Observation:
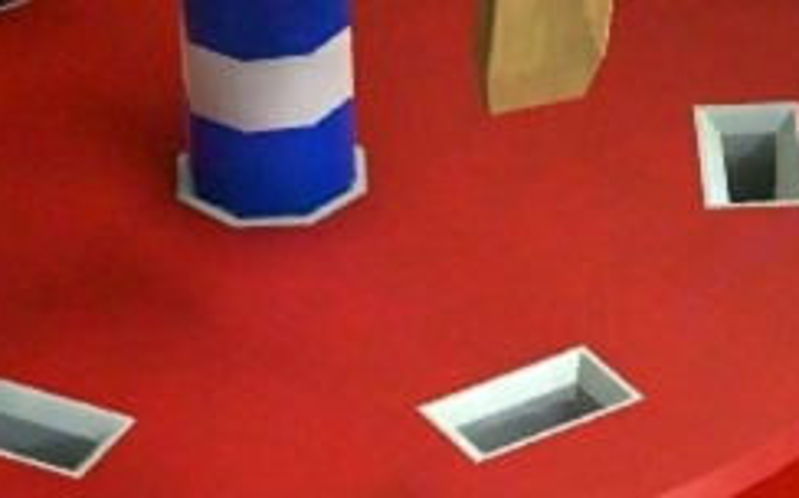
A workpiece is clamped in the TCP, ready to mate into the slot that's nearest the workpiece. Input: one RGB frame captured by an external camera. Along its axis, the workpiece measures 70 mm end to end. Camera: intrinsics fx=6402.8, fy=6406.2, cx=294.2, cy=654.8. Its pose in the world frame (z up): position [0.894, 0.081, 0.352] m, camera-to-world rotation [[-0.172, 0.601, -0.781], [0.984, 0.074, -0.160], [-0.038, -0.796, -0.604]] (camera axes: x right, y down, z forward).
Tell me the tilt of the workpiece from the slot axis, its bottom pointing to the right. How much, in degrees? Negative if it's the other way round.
-6
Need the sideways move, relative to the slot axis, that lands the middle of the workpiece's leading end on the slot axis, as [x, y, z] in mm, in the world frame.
[0.5, -0.5, 0.0]
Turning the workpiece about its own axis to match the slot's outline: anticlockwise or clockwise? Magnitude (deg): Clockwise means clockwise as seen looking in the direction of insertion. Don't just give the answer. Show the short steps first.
Across its bottom, its midline runs from (480, 113) to (585, 92)
Matched to the slot, that would run from (483, 117) to (581, 88)
So it's rolled about 7° clockwise
Answer: 7 degrees anticlockwise
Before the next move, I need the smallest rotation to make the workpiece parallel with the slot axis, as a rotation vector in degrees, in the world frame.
[7, -2, 0]
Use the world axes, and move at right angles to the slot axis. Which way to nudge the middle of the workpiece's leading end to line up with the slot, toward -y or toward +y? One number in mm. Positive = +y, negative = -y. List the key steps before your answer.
Move to the right ≈ -0.6 mm, along [-0.15, 0.99, 0.00]
Move further from the camera ≈ -0.4 mm, along [-0.99, -0.15, 0.00]
y: -0.6 × 0.99 + -0.4 × -0.15 = -0.5 mm
Answer: -0.5
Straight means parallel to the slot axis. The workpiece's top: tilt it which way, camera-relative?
Away from the camera.
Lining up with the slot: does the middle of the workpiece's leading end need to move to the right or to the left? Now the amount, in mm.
0.6 mm left
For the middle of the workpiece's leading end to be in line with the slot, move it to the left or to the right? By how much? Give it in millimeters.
0.6 mm left
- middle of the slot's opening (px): (530, 403)
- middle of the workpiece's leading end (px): (532, 102)
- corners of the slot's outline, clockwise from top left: (437, 410), (578, 357), (623, 396), (481, 450)
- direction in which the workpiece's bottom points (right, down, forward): [-0.07, 0.76, 0.64]
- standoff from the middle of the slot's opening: 24.8 mm
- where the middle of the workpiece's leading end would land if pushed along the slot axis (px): (538, 399)
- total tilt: 7 degrees
